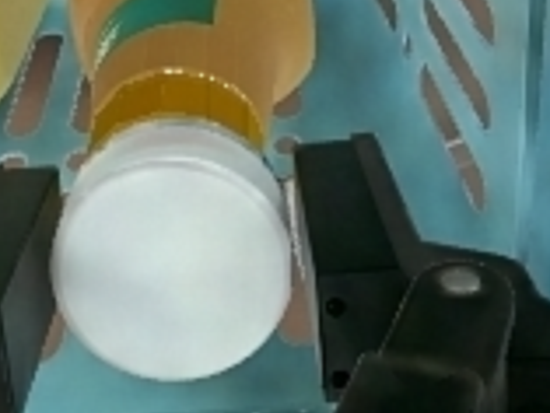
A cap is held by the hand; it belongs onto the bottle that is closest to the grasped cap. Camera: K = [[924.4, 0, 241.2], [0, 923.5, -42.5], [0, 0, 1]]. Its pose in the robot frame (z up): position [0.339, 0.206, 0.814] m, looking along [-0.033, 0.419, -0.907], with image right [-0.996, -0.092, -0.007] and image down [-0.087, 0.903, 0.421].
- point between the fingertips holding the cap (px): (181, 194)
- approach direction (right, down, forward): [0.01, -0.42, 0.91]
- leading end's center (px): (177, 223)
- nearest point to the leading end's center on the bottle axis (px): (169, 215)
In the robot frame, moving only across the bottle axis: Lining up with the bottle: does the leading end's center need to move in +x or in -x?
+x
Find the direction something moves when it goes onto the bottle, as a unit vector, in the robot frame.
[0.00, 0.00, -1.00]
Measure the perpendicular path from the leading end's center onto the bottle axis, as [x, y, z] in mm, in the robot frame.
[1.5, -1.7, 0.0]
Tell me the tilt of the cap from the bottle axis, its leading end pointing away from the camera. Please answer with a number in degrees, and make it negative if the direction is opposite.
15
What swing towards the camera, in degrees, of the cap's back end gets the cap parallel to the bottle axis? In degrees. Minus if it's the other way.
-15
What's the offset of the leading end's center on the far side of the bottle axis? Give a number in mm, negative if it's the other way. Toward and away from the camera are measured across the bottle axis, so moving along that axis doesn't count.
1.7
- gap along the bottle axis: 7.4 mm
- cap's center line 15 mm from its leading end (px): (173, 267)
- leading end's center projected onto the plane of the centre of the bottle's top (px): (180, 196)
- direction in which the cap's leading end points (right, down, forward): [-0.02, -0.17, 0.98]
